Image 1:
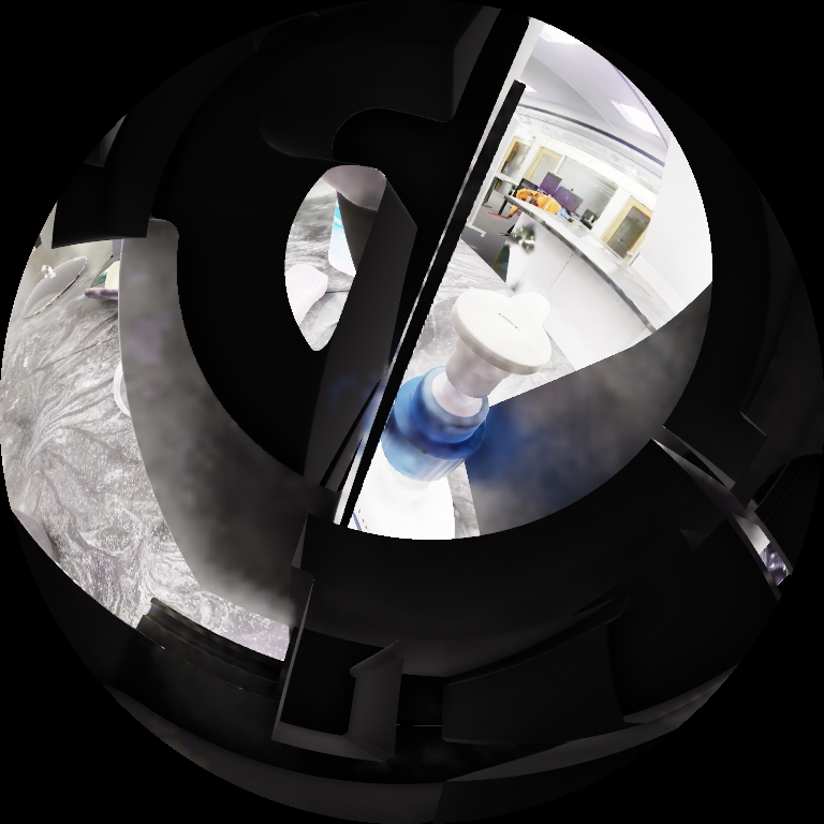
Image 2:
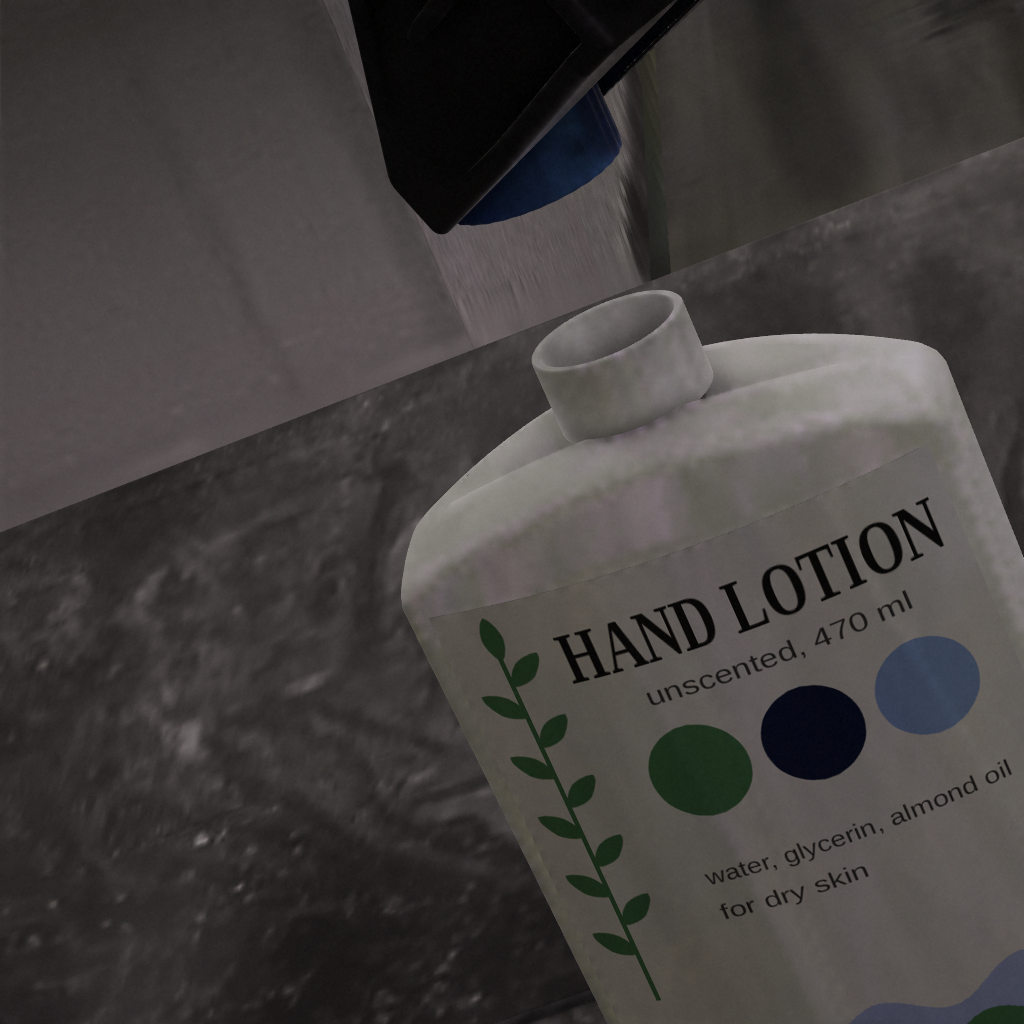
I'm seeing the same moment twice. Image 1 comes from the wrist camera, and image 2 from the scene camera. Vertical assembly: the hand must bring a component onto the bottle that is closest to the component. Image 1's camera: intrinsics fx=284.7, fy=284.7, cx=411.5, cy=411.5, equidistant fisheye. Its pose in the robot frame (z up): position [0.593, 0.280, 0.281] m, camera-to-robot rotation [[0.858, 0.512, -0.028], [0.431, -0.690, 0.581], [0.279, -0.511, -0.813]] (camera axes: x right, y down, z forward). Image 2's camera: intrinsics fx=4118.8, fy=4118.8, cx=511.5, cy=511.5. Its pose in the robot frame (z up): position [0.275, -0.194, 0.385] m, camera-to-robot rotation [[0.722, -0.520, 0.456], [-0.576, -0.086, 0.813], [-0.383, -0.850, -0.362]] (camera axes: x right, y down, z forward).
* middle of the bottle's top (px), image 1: (414, 466)
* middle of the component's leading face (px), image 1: (421, 442)
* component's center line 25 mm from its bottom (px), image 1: (448, 405)
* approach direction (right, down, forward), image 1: [-0.28, 0.51, 0.81]
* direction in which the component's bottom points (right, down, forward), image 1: [-0.28, 0.52, 0.81]
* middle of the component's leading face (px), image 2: (535, 180)
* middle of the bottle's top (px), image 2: (606, 329)
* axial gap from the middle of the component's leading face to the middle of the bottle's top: 29.7 mm
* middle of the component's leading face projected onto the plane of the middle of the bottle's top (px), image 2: (606, 344)
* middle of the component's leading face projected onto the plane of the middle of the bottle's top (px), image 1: (401, 470)
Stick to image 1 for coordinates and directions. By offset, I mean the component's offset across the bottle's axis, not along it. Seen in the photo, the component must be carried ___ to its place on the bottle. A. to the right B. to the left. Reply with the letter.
A
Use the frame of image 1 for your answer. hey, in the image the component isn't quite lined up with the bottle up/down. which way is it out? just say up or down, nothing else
down
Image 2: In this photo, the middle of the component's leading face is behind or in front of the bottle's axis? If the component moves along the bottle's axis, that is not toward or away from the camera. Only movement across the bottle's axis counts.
in front
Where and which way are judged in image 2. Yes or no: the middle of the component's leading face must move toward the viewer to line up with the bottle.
no
